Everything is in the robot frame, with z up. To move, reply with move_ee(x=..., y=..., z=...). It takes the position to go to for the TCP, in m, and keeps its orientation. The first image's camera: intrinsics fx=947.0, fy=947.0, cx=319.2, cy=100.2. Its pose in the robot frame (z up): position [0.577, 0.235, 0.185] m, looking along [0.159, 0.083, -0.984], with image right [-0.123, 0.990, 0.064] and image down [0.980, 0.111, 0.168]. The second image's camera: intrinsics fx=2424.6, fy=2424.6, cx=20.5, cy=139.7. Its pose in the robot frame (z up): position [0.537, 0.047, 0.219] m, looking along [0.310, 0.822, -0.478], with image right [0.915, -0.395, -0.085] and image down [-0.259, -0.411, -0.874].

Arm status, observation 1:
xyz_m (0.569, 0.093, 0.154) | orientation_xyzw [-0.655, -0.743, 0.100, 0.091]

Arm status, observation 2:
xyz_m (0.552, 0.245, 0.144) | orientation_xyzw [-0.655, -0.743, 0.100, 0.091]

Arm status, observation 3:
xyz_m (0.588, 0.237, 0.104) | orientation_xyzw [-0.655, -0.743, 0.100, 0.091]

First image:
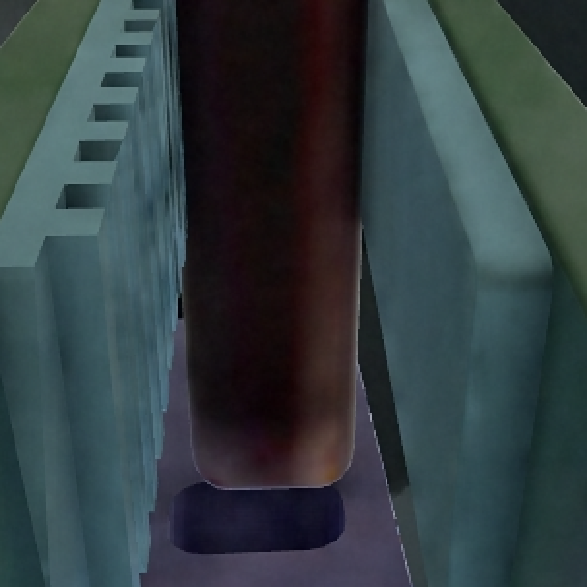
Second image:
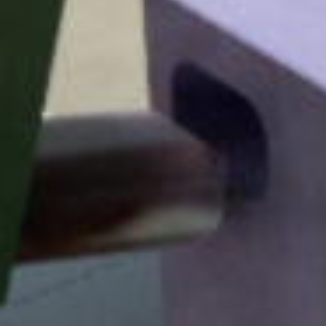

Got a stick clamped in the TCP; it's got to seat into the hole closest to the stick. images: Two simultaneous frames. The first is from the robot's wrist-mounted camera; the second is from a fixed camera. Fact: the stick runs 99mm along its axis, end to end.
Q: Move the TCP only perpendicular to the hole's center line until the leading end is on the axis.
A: move_ee(x=0.588, y=0.235, z=0.109)

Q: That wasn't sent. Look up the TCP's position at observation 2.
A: (0.552, 0.245, 0.144)

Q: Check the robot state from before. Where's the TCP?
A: (0.588, 0.237, 0.104)
